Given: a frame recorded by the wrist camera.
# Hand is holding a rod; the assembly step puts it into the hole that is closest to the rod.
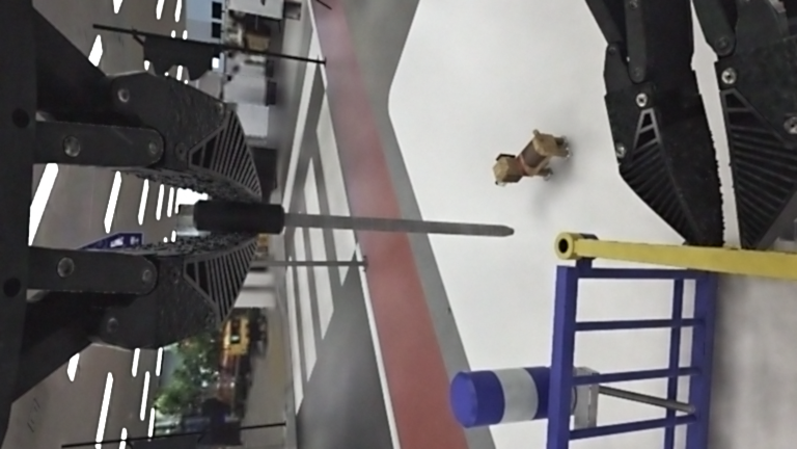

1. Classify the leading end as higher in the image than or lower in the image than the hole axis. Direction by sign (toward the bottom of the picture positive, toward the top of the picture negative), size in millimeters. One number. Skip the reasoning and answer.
-6.0

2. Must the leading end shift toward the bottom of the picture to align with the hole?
Yes

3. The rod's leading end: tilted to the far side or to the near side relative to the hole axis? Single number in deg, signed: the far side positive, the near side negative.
-3

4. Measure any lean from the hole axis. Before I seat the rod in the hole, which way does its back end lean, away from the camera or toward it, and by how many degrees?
Away from the camera, by 3 degrees.

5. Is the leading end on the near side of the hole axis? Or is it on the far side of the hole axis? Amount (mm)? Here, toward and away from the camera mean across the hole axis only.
4.8 mm to the far side

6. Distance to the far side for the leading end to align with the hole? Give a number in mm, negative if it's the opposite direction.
-4.8

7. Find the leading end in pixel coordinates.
(512, 231)

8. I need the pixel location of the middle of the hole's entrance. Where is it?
(563, 245)

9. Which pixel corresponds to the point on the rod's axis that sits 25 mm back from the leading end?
(466, 229)

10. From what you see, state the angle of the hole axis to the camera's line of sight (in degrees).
50

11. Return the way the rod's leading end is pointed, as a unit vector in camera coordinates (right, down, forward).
[0.95, 0.05, 0.31]

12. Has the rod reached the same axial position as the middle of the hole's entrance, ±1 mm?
No

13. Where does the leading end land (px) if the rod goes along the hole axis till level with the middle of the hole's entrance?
(557, 233)

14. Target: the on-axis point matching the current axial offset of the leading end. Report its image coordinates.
(517, 244)
